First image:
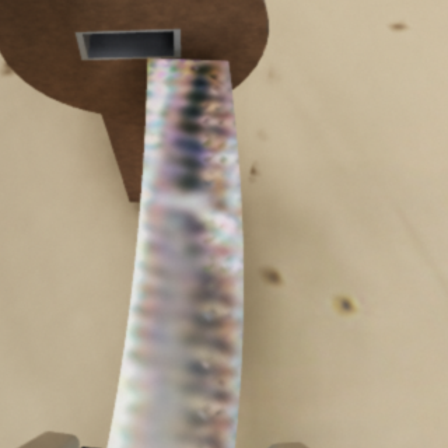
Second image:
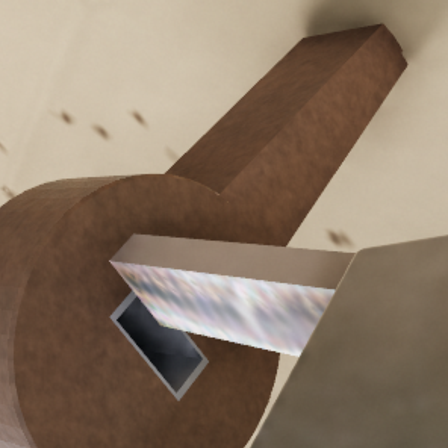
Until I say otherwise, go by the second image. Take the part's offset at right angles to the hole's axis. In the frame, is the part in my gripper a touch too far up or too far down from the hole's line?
up
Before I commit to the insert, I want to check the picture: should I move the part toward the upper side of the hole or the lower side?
Move it toward the lower side in the picture.
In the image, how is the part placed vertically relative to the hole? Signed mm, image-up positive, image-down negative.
+7.3 mm
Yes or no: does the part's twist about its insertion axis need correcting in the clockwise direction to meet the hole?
Yes
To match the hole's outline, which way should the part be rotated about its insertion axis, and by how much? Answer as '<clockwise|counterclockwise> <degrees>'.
clockwise 2.4
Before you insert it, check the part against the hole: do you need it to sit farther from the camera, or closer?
Farther
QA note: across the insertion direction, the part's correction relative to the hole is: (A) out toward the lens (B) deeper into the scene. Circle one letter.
B
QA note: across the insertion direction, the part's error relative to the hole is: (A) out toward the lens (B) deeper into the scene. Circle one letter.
A
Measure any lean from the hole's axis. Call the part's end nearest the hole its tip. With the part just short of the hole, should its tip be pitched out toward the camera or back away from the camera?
Out toward the camera
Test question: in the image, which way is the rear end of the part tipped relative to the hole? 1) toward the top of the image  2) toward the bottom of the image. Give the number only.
2
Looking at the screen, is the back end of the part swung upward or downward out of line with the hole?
downward
